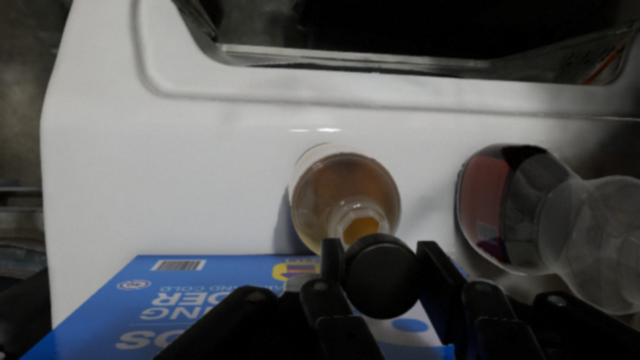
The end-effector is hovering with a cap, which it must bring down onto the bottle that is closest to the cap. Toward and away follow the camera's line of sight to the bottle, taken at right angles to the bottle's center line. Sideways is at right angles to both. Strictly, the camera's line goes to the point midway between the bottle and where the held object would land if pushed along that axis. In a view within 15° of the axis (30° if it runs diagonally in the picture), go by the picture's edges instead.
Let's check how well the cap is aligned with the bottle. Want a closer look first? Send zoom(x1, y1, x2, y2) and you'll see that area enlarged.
zoom(280, 180, 440, 340)
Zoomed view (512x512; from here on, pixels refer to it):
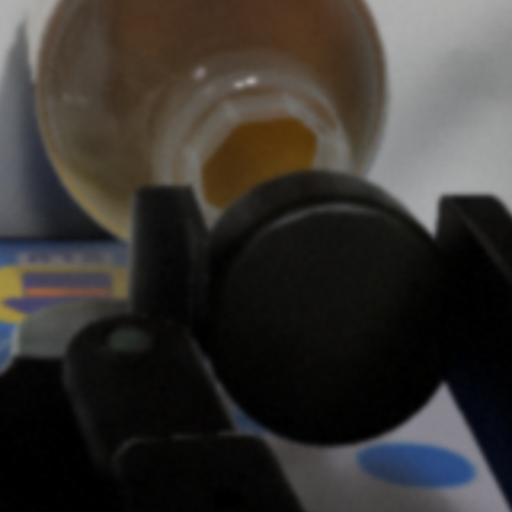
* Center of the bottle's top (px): (273, 188)
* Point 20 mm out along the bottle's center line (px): (299, 232)
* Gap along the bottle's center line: 32.1 mm
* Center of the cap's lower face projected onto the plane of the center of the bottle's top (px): (269, 211)
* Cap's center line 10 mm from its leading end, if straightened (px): (331, 322)
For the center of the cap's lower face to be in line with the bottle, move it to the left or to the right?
Right
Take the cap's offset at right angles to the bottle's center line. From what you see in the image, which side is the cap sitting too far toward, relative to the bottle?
The left
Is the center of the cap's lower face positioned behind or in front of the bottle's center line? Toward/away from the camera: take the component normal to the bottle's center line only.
Behind
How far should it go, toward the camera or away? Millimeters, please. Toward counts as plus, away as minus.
+2.7 mm
